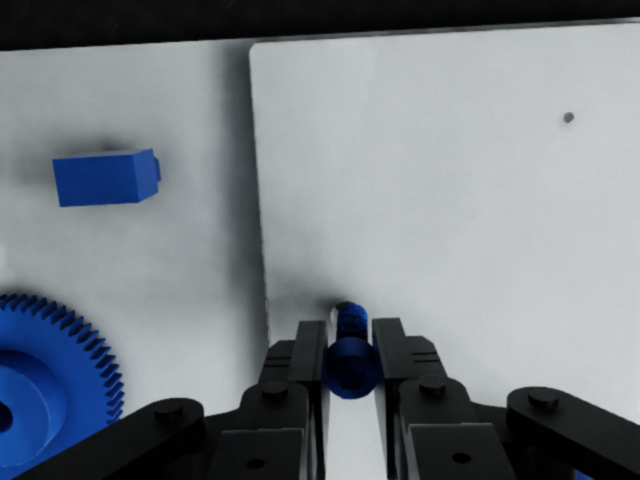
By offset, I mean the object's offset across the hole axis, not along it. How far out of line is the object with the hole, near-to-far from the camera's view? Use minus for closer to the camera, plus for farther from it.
-1.6 mm
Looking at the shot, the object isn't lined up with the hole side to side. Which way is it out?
Right
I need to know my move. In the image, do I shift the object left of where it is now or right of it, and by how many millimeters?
Left of it, 1.5 mm
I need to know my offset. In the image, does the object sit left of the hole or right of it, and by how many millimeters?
Right of it, 1.5 mm
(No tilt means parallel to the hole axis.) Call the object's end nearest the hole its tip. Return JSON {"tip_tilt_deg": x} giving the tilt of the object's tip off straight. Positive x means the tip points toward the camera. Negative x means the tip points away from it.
{"tip_tilt_deg": 9.7}
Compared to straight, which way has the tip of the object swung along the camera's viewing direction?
Toward the camera
